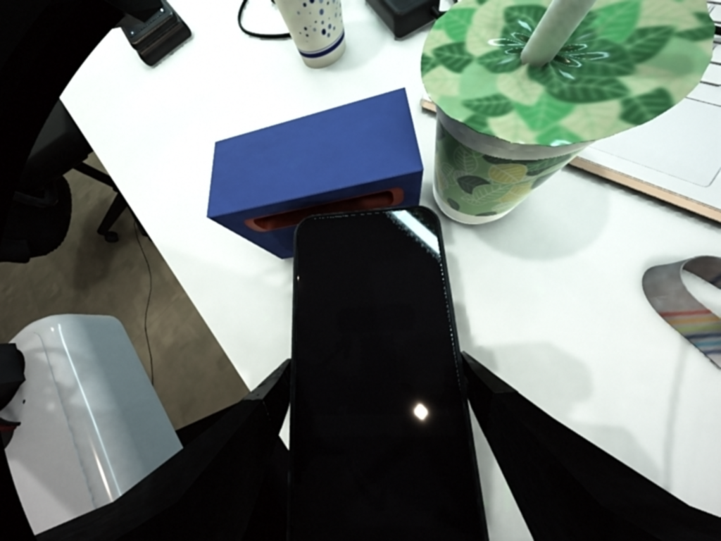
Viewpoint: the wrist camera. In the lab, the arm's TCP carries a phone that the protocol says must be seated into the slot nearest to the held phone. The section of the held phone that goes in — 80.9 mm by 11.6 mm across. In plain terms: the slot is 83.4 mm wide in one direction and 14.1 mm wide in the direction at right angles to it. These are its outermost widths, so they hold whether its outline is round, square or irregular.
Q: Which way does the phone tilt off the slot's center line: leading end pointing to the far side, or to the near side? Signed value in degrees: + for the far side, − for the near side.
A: -3
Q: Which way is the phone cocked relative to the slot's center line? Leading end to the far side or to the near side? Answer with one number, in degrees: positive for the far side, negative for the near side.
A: -3
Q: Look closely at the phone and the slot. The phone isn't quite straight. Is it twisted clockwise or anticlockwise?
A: clockwise
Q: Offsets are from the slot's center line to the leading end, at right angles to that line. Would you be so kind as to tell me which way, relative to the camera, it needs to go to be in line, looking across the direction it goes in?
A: Away from the camera
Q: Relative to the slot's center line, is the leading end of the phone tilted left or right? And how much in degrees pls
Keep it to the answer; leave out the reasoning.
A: 3 degrees right
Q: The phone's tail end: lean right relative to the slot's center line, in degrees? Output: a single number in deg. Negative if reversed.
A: -3
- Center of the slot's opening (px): (321, 212)
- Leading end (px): (364, 212)
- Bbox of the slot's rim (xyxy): [253, 191, 393, 229]
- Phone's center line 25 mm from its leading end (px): (367, 254)
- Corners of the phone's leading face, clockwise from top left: (304, 213), (425, 202), (421, 211), (310, 221)
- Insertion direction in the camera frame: [-0.10, -0.95, 0.28]
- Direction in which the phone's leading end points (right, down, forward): [-0.05, -0.97, 0.24]
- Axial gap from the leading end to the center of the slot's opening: 3.7 mm
